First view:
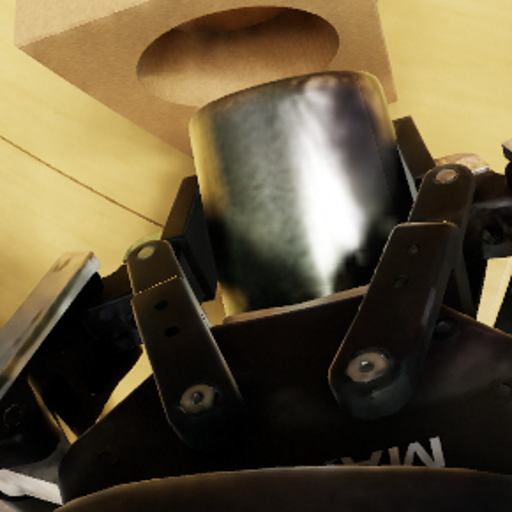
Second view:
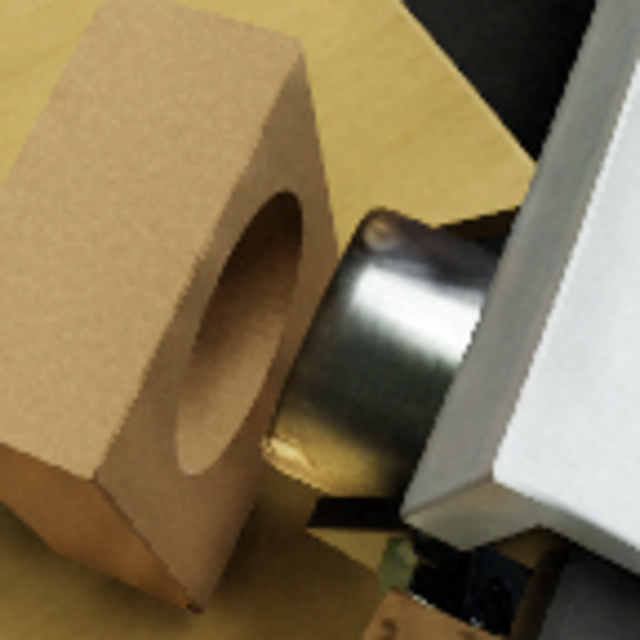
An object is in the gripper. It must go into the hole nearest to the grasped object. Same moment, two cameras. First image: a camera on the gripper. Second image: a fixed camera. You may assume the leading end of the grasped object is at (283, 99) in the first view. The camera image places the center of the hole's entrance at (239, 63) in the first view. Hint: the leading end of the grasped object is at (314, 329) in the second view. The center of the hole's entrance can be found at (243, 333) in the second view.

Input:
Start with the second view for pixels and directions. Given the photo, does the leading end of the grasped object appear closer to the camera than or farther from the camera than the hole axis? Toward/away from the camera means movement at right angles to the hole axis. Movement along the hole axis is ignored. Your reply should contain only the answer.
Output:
farther
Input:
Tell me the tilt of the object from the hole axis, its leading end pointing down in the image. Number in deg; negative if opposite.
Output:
-4.5
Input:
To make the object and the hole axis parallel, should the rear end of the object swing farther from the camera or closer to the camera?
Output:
closer
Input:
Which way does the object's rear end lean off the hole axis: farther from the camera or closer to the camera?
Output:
farther
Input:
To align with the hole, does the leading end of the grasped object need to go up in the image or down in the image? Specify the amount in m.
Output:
0.0058 m down
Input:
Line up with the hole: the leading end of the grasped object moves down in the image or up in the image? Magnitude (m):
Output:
0.0058 m down
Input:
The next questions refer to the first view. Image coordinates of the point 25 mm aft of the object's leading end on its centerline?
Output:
(303, 182)
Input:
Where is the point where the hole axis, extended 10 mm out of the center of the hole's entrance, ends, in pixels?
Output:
(245, 95)
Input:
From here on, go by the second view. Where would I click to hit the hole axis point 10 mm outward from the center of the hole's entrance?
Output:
(289, 350)
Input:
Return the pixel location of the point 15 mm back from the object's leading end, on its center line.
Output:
(381, 360)
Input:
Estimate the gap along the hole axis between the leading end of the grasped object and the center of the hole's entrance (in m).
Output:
0.0109
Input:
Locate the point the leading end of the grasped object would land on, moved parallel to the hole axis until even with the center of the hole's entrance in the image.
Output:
(266, 311)
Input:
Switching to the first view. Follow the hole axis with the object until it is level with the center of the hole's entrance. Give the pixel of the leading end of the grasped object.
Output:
(276, 66)
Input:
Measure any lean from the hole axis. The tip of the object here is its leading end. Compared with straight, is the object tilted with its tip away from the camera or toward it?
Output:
It's tilted with its tip toward the camera.
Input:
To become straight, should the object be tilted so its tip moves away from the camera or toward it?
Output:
It should be tilted so its tip moves away from the camera.
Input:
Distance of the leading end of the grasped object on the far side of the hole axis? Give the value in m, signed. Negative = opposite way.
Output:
0.0064
